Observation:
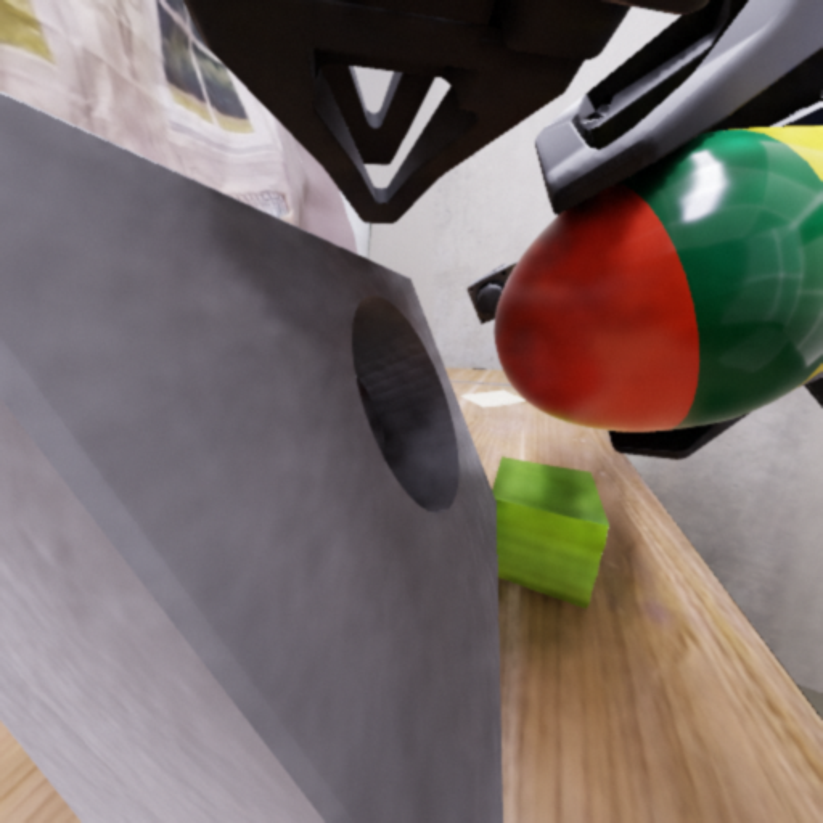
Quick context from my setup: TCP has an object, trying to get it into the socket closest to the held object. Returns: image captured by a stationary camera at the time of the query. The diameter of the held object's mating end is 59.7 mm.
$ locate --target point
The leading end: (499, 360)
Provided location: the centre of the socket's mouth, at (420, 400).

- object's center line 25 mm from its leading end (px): (596, 325)
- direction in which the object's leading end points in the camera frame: [-0.88, 0.30, 0.37]
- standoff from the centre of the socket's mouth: 24.3 mm
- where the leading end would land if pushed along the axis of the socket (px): (424, 387)
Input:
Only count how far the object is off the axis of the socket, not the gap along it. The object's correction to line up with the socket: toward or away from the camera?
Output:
Toward
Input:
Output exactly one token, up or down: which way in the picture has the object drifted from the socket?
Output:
up
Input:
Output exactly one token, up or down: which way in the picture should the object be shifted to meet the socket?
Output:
down
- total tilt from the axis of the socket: 0 deg
